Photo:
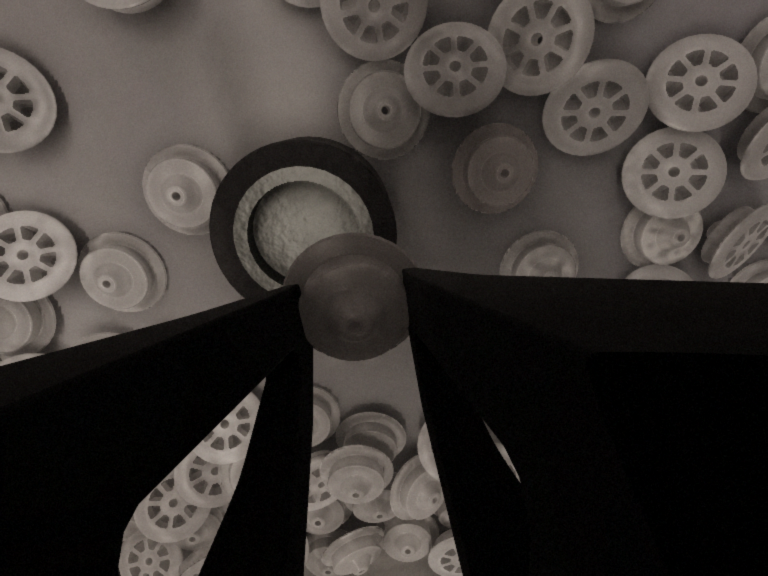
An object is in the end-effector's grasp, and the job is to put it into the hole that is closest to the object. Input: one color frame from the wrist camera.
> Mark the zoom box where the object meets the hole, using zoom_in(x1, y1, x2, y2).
zoom_in(200, 140, 560, 500)
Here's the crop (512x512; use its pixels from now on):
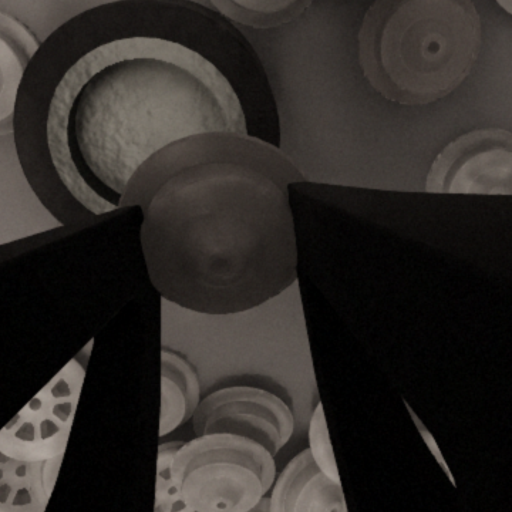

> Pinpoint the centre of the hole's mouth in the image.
[148, 139]

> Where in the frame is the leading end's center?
[219, 224]

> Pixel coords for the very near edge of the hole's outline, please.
[166, 61]

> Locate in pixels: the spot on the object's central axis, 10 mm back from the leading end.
[220, 260]

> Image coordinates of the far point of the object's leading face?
[194, 304]

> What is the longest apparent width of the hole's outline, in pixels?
163

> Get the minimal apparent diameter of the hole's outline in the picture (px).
152

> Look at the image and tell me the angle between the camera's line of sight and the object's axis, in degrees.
28

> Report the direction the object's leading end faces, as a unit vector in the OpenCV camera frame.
[-0.07, -0.45, 0.89]

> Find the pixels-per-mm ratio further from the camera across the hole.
4.9

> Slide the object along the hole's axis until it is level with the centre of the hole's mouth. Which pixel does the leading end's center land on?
[222, 153]

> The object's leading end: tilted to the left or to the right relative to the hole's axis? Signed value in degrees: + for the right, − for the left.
-3

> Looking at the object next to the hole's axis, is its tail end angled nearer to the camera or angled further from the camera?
Further

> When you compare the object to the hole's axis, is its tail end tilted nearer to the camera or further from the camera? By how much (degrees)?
5 deg further
